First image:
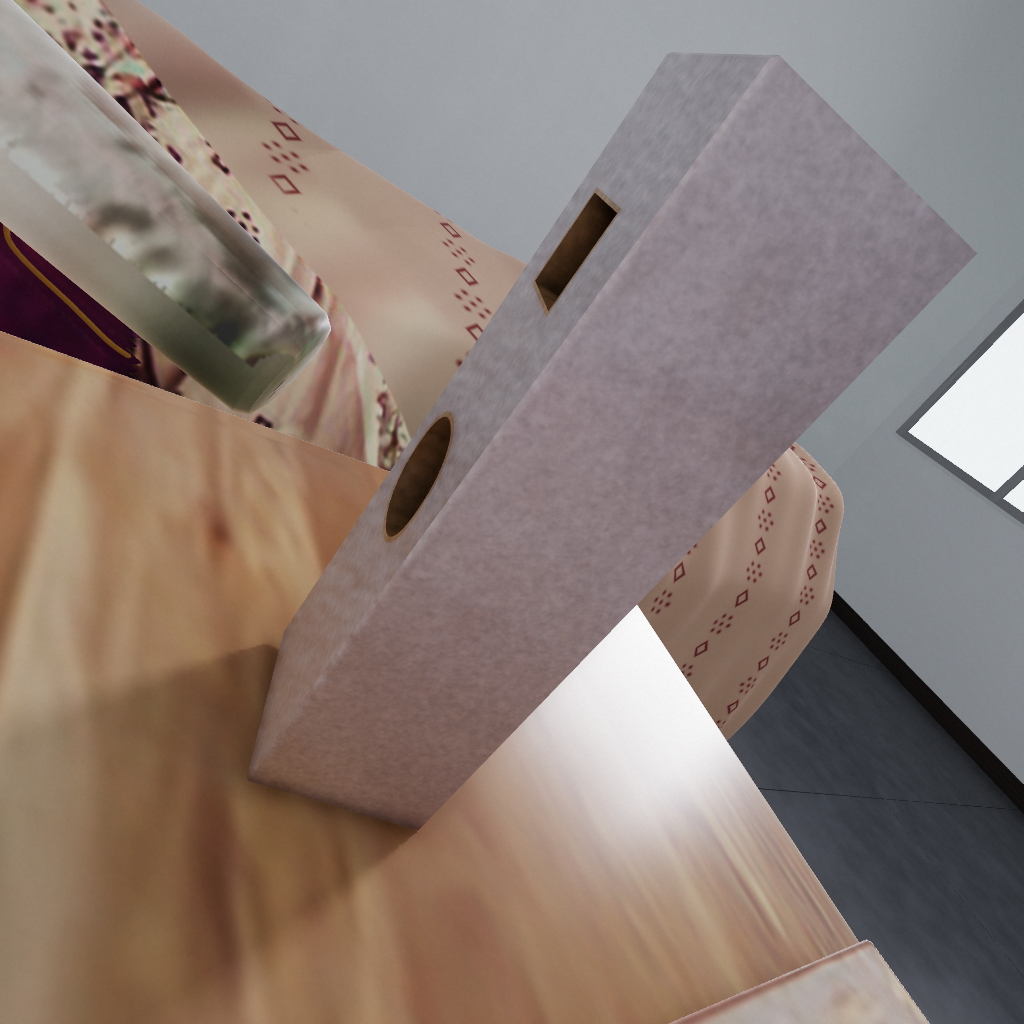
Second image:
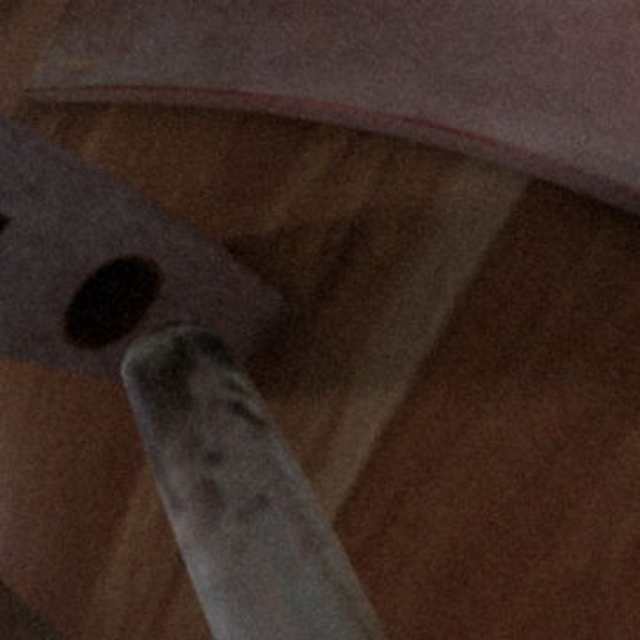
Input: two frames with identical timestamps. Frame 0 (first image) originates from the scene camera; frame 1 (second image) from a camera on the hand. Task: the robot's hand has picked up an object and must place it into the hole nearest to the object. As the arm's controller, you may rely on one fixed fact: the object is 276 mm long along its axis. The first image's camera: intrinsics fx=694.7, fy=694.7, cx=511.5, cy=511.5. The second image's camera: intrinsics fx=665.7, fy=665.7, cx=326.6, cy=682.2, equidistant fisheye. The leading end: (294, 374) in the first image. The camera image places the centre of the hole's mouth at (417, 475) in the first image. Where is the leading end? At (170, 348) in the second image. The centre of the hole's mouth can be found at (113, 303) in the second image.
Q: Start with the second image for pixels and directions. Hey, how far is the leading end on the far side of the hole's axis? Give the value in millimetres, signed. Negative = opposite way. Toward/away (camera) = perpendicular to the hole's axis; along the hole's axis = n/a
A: -10
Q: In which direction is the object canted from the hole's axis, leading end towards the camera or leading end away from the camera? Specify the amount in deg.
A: Away, 7°
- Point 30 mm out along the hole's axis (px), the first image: (275, 402)
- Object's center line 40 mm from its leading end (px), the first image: (97, 195)
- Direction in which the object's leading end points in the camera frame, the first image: [0.71, 0.66, 0.25]
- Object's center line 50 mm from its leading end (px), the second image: (256, 540)
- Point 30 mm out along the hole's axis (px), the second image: (181, 372)
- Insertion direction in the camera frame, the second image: [-0.65, -0.75, 0.08]
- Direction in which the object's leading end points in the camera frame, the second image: [-0.41, -0.90, 0.14]
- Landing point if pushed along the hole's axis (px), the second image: (100, 280)
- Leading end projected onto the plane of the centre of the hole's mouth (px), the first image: (440, 452)
